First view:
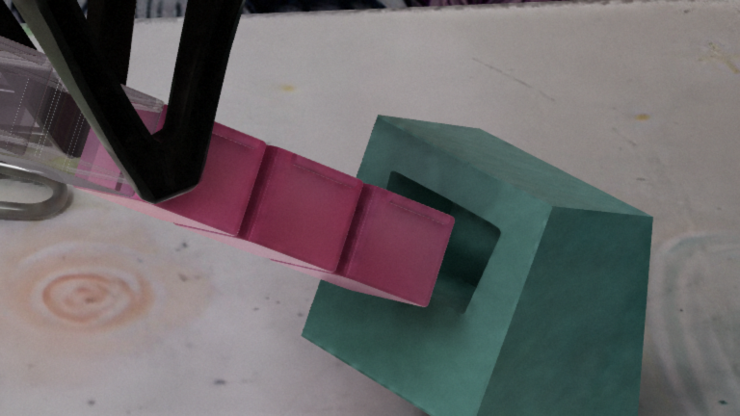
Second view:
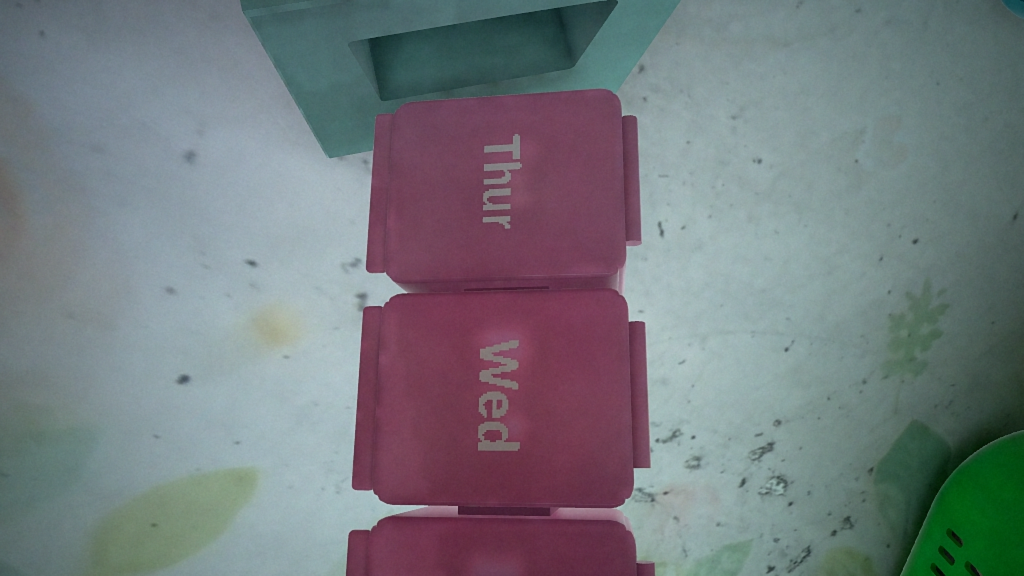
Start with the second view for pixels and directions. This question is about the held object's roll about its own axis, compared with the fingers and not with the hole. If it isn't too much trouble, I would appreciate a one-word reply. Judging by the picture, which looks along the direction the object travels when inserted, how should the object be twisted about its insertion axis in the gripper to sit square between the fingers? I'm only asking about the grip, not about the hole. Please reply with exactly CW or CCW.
CW

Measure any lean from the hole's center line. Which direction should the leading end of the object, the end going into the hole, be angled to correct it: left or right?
left

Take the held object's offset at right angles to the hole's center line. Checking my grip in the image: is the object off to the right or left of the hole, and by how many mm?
Right, 2.4 mm

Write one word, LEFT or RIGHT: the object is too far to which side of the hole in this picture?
RIGHT

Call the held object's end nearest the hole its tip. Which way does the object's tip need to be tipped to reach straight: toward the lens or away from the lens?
Toward the lens, by 11.5°.

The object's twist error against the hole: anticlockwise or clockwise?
The twist error is anticlockwise.

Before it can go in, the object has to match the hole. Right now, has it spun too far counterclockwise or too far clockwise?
counterclockwise

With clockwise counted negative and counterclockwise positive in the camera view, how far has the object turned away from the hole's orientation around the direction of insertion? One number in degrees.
+13.7°

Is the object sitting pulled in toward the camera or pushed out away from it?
Pushed out away from the camera, 3.2 mm.
